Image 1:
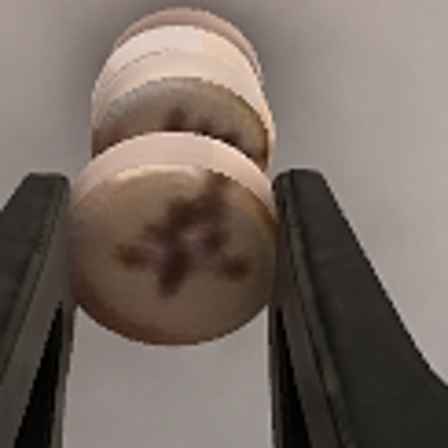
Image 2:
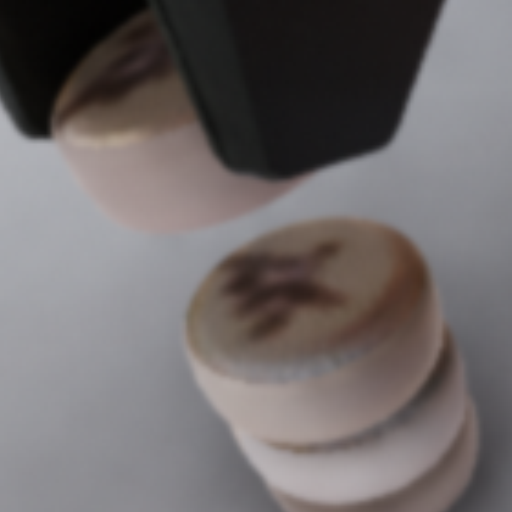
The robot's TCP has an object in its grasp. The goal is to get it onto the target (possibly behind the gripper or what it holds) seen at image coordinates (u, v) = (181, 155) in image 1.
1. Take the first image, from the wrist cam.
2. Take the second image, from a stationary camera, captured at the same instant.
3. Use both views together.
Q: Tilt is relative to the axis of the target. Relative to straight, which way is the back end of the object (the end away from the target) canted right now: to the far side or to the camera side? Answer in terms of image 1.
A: Camera side

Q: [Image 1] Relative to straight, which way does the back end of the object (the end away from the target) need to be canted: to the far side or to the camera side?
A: Far side

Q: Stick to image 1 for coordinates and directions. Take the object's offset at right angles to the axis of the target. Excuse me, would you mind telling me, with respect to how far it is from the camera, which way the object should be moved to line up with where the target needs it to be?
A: Farther from the camera

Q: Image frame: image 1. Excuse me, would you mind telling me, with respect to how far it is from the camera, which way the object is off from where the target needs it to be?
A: Too near the camera
